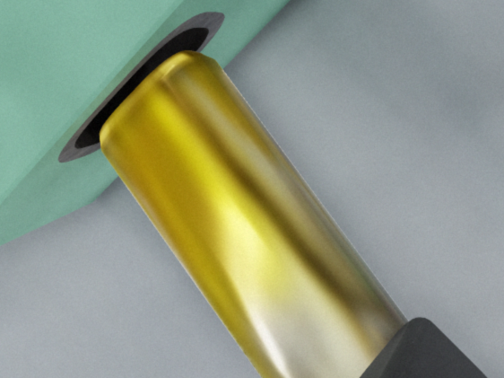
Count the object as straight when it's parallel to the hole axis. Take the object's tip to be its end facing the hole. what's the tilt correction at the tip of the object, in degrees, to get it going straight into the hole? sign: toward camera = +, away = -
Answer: +11.6°
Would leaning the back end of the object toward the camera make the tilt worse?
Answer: Yes
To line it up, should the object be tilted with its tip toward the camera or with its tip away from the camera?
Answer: Tilt it 11.6° with its tip toward the camera.
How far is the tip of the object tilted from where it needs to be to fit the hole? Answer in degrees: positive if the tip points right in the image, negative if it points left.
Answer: +5.9°
